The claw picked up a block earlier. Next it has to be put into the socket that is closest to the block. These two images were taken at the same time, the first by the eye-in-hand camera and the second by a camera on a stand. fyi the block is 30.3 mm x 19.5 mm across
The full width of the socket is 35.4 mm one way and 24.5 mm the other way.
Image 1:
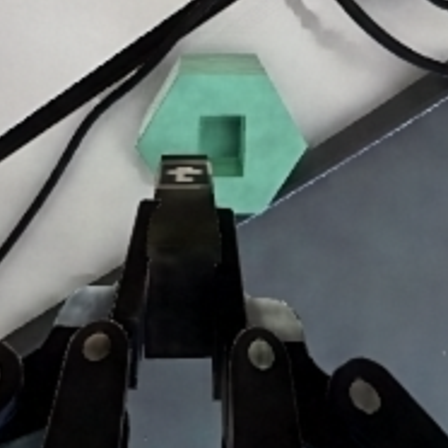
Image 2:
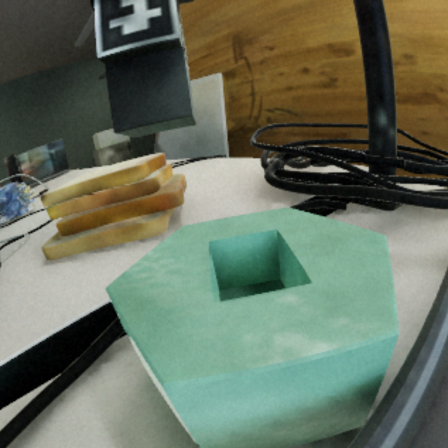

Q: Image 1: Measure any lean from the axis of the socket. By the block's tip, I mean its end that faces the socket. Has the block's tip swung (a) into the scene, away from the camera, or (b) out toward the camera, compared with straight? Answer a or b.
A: a

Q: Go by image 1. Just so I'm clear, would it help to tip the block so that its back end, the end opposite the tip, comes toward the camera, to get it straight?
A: No

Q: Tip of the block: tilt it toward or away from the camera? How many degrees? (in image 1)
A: Toward, 6°

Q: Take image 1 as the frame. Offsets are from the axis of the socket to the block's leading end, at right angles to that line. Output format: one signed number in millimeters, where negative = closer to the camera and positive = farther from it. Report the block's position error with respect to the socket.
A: -8.8

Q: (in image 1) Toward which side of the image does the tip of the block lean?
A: Left

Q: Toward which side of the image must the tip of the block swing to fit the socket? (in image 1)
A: Right

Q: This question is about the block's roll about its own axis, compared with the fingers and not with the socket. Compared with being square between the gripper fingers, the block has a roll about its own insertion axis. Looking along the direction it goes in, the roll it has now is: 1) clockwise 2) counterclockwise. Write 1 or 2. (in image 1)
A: 2

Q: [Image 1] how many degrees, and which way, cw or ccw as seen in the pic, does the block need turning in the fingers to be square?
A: 3° cw

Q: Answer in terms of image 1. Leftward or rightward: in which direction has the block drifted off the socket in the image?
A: Leftward

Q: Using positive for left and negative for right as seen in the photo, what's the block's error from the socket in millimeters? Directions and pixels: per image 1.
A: +18.2 mm

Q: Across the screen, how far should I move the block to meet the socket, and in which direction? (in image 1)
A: 18.2 mm to the right
